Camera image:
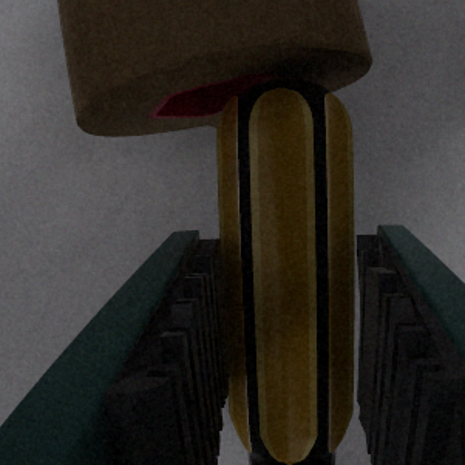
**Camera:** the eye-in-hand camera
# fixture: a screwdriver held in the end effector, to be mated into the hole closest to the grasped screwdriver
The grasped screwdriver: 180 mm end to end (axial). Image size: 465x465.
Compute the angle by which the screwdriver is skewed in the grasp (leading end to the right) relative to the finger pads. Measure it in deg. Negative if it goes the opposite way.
0.3
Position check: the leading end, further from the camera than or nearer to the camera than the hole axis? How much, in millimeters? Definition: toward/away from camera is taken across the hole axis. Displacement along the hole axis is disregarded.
6.8 mm nearer
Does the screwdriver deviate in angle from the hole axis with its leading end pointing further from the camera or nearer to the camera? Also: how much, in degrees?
0.8° further
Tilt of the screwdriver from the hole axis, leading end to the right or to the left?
right
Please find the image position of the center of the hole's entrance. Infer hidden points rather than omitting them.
x=225, y=97
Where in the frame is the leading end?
x=283, y=80
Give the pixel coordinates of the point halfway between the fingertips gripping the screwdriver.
x=290, y=303
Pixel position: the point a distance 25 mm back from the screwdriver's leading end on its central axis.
x=286, y=240
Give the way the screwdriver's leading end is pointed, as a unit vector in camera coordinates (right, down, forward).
[-0.02, -0.97, -0.22]
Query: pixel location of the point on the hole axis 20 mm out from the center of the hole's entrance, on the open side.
x=250, y=212
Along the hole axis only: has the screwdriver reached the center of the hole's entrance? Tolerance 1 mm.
yes
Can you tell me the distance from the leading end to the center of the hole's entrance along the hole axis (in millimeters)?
0.6
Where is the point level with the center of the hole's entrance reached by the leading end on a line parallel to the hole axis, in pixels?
x=282, y=76
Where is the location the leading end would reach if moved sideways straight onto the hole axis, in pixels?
x=226, y=101
